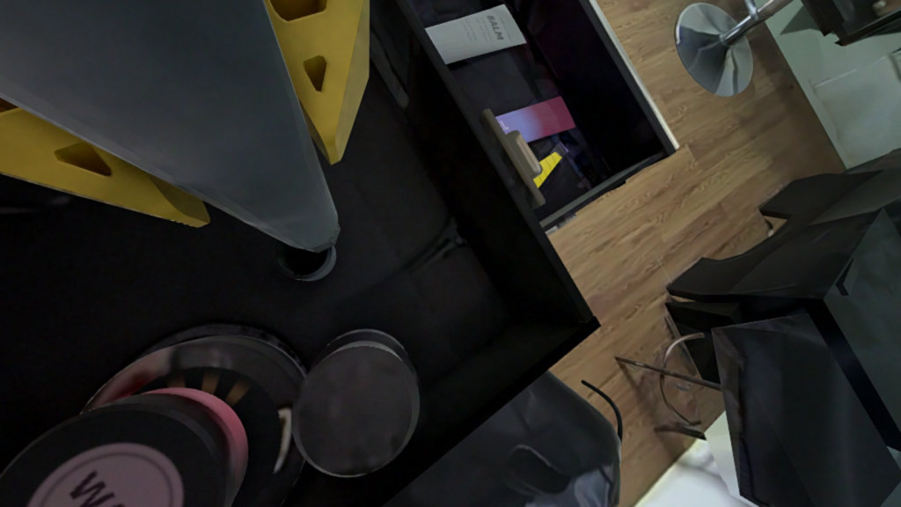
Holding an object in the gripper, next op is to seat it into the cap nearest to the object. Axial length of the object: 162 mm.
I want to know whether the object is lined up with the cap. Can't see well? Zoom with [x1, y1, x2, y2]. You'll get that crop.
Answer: [250, 140, 400, 290]
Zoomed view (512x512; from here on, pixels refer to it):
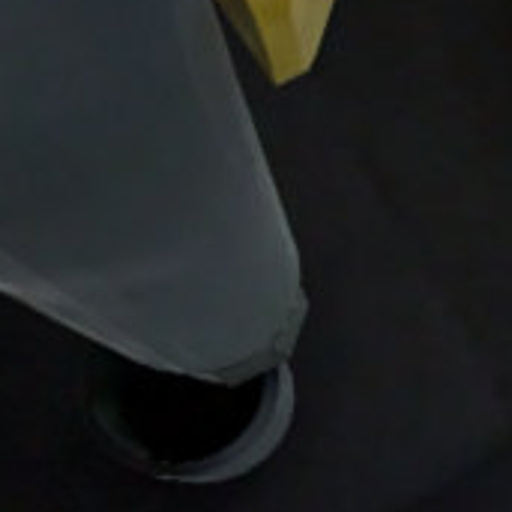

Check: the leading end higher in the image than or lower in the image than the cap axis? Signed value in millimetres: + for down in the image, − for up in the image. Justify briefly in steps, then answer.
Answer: Leading end at [225, 308], cap at [177, 381]
Gap along the axis ≈ 7.5 mm
Pushed straight in, it lands at [235, 320]
Its miss has a component of 63.5 px up in the image
Scale that way ≈ 7.19 px/mm
Offset = 63.5 / 7.19 = 8.8 mm
Final answer: -8.8

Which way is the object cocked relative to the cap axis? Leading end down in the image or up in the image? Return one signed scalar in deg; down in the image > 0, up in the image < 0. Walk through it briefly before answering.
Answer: Leading end at [225, 308]
50 mm back along its center line: [107, 180]
If it were straight, that would be at [115, 186]
The difference has a component of 5.3 px up in the image
At about 11.41 px/mm, that's 5.3 / 11.41 = 0.5 mm
Its back end leans asin(0.5 / 50) = 1° that way, so its leading end points down in the image
Final answer: 1
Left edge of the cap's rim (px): [87, 378]
